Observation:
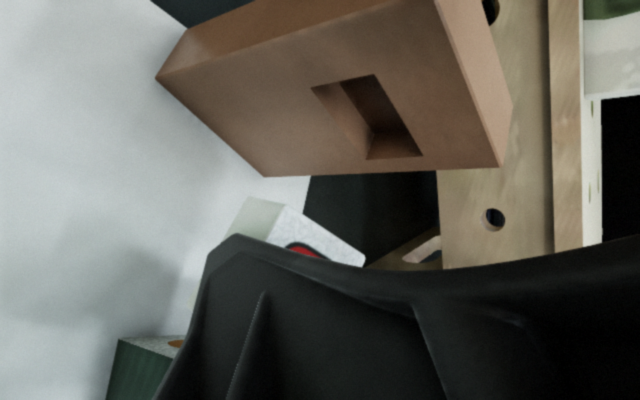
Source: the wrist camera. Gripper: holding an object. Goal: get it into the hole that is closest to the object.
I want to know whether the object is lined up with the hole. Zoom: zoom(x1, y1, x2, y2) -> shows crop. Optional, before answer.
zoom(190, 20, 510, 340)
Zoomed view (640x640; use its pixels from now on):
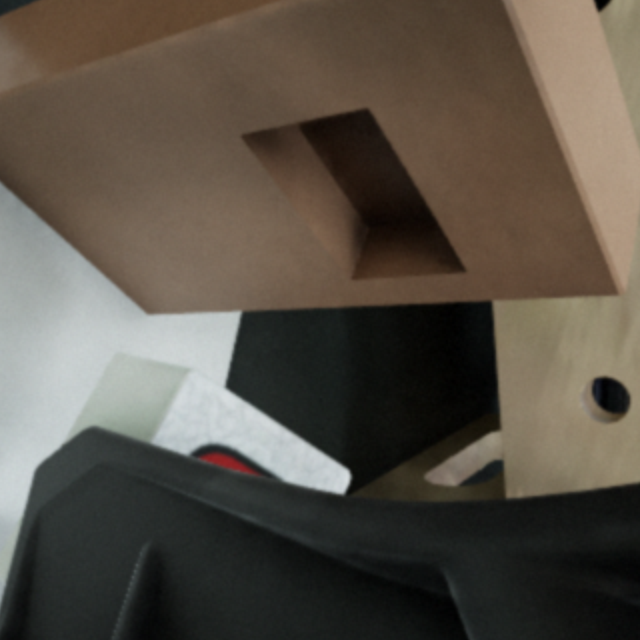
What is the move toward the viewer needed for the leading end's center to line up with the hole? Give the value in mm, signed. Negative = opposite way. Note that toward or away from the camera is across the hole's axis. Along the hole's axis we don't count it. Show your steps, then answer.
Leading end at (237, 411), hole at (358, 207)
Gap along the axis ≈ 35.8 mm
Pushed straight in, it lands at (305, 227)
Its miss has a component of 37.0 px away from the viewer
Scale that way ≈ 3.51 px/mm
Offset = 37.0 / 3.51 = 10.5 mm
Final answer: +10.5
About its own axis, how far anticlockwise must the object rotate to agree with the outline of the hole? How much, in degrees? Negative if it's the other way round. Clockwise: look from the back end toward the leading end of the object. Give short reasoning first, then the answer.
Across its leading end, its midline runs from (151, 355) to (310, 458)
Matched to the hole, that would run from (163, 359) to (298, 454)
So it's rolled about 9° anticlockwise
Final answer: -9
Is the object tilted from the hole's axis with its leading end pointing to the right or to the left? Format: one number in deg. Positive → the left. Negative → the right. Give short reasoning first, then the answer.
Leading end at (237, 411)
10 mm back along its center line: (207, 470)
If it were straight, that would be at (215, 470)
The difference has a component of 7.7 px to the left
At about 6.65 px/mm, that's 7.7 / 6.65 = 1.2 mm
Its back end leans asin(1.2 / 10) = 7° that way, so its leading end points to the right
Final answer: -7
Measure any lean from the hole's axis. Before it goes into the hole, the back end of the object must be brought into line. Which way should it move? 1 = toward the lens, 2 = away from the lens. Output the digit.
1
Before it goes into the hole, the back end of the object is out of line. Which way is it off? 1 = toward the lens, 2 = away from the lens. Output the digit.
2
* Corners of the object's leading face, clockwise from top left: (115, 347), (192, 365), (354, 473), (270, 446)
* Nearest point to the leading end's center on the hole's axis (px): (290, 403)
